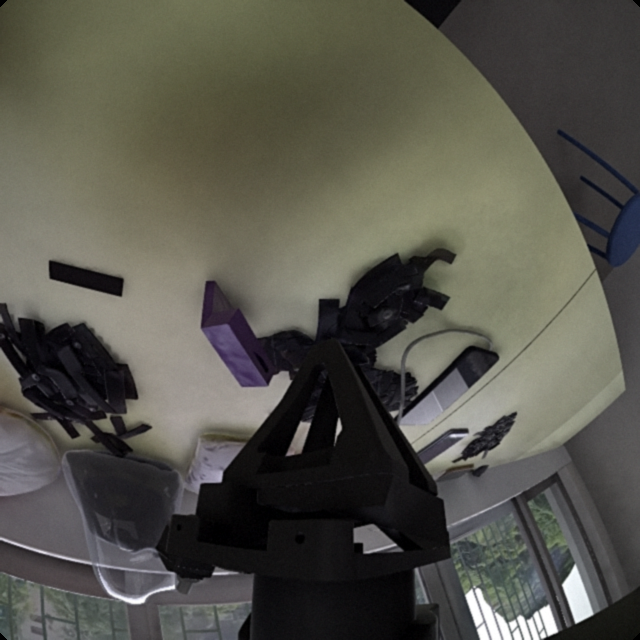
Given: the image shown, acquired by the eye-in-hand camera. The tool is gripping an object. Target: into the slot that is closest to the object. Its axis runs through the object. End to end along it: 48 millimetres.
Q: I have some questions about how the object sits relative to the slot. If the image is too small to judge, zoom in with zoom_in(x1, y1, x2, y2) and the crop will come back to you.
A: zoom_in(230, 260, 430, 460)
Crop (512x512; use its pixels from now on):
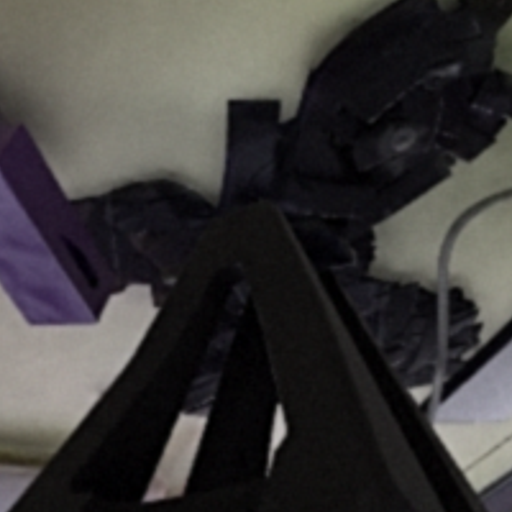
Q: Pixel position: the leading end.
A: [145, 258]
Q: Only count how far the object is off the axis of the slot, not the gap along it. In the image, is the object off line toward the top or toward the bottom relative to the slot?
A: Toward the bottom
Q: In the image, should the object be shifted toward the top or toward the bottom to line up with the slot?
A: Toward the top
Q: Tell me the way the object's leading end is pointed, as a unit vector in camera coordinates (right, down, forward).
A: [-0.83, 0.14, 0.55]
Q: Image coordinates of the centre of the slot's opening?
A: [79, 258]
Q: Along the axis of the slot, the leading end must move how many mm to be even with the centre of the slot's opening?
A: 13 mm
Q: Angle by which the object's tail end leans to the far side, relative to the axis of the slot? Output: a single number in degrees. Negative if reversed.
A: -10
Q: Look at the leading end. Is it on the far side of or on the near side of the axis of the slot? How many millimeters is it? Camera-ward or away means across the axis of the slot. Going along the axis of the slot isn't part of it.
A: Far side, 6 mm
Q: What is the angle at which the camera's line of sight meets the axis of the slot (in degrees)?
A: 55°
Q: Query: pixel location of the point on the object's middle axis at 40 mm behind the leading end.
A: [306, 245]
